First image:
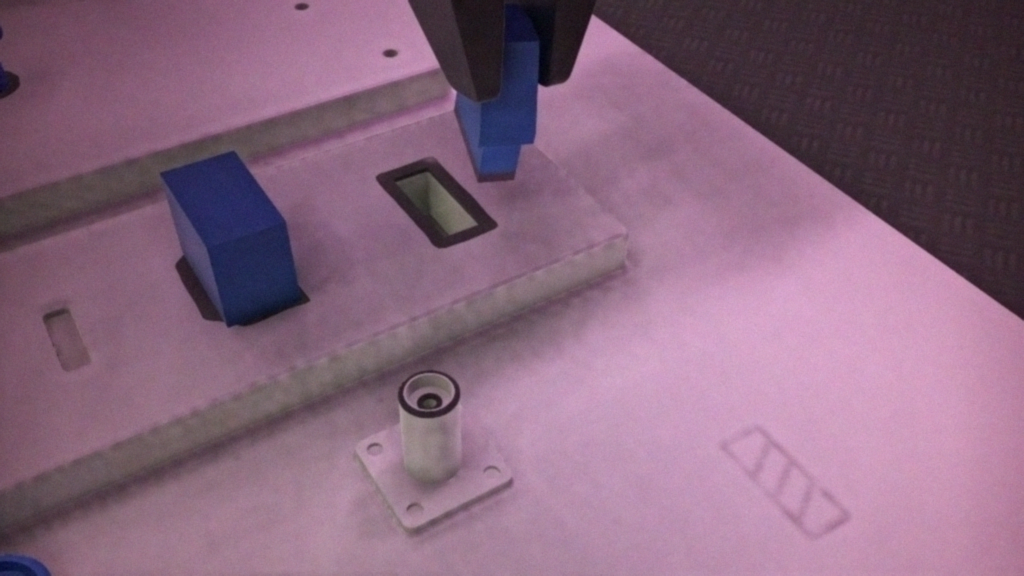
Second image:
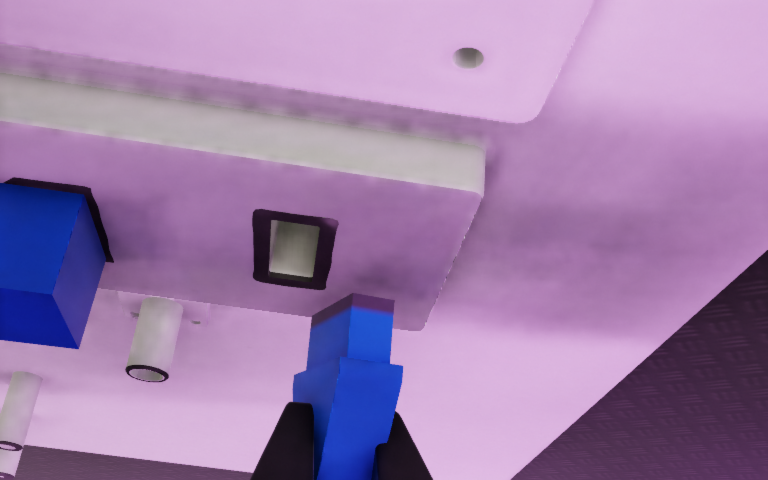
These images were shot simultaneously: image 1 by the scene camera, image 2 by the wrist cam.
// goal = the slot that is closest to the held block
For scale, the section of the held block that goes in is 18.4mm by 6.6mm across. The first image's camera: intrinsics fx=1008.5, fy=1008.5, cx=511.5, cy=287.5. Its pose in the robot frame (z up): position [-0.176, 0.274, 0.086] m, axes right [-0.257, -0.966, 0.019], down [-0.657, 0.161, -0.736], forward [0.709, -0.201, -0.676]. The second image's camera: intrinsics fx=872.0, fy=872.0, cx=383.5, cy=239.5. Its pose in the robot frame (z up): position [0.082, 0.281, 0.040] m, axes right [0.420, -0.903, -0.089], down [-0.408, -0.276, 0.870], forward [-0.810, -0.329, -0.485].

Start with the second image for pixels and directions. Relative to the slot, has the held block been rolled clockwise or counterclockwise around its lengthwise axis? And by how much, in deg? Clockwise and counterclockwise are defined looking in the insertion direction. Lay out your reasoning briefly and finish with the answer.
Across its leading end, its midline runs from (330, 304) to (370, 311)
Matched to the slot, that would run from (329, 306) to (372, 310)
So it's rolled about 16° clockwise
Final answer: Clockwise, 16°
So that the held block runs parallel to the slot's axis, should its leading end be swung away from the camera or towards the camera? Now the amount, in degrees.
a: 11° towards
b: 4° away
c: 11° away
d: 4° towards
c
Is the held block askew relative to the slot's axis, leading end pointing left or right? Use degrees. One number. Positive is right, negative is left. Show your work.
Leading end at (351, 308)
20 mm back along its center line: (339, 441)
If it were straight, that would be at (335, 436)
The difference has a component of 5.1 px right
At about 6.95 px/mm, that's 5.1 / 6.95 = 0.7 mm
Its tail end leans asin(0.7 / 20) = 2° that way, so its leading end points left
Final answer: -2
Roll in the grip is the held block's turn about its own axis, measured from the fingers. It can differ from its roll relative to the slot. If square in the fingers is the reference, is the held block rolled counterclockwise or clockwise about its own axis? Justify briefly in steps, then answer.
Across its leading end, its midline runs from (330, 304) to (370, 311)
Square in the fingers, that would run from (329, 305) to (372, 310)
So it's rolled about 14° clockwise
Final answer: Clockwise
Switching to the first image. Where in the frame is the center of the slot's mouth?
(435, 200)
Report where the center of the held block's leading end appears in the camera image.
(483, 144)
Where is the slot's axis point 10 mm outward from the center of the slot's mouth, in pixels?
(433, 154)
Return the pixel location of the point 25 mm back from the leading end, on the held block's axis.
(503, 27)
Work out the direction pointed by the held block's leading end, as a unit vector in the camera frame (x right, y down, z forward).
[-0.15, 0.63, 0.76]
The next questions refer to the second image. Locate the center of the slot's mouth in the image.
(292, 253)
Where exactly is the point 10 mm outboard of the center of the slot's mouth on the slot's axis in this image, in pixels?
(283, 311)
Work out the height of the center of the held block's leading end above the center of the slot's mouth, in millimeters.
8.2 mm
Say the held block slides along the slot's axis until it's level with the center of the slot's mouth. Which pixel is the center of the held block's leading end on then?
(356, 261)
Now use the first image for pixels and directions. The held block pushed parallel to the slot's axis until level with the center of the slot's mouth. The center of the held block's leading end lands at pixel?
(483, 182)
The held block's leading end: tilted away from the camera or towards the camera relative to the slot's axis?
Away
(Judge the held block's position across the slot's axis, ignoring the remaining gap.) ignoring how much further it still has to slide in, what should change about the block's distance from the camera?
make it closer
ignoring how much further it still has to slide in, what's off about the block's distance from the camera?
it's too far
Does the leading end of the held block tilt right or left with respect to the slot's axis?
Left
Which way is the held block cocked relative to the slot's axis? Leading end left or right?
Left
